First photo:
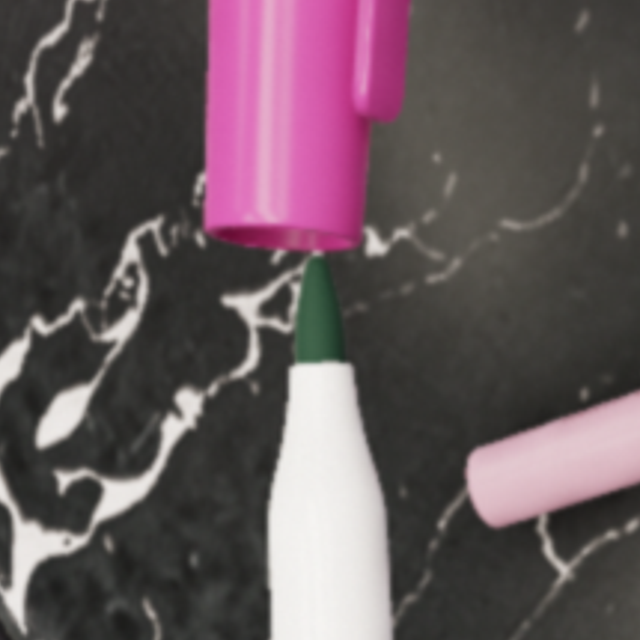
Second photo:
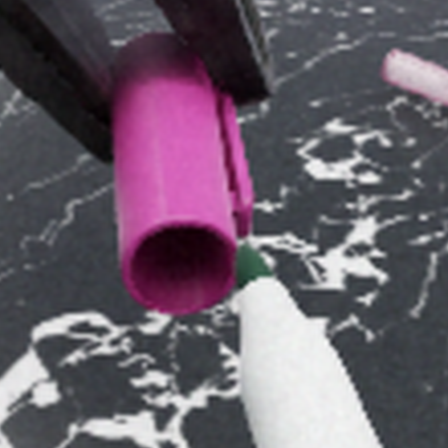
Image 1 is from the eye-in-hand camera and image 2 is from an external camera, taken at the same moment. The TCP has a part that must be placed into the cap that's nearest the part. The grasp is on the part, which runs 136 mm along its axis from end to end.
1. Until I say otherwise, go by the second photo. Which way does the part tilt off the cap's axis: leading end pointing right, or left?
left

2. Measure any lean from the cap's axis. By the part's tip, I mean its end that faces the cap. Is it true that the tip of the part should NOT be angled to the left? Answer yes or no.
yes

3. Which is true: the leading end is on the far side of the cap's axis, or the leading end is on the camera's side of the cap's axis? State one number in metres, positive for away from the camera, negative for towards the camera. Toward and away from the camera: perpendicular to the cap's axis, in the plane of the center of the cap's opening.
-0.002

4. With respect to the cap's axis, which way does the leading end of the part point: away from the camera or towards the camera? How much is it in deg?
towards, 3.0°

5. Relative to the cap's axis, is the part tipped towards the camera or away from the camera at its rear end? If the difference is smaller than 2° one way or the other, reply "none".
away

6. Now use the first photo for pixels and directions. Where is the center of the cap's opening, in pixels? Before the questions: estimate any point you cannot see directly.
(283, 238)

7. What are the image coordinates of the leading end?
(316, 255)

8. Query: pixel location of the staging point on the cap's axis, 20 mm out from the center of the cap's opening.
(269, 537)

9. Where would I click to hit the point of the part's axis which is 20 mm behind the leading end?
(329, 568)

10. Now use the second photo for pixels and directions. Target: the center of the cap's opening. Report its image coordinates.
(181, 269)

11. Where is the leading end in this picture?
(243, 247)

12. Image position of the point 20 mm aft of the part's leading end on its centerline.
(303, 412)

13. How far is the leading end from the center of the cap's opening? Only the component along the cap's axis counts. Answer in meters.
0.002 m

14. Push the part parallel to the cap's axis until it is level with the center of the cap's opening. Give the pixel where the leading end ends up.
(241, 236)

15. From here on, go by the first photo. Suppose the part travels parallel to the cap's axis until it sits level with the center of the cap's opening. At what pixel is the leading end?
(318, 228)

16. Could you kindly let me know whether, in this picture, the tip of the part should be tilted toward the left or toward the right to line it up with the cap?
The tip should be tilted toward the right.

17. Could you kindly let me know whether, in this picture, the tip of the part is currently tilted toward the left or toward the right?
The tip is tilted toward the left.
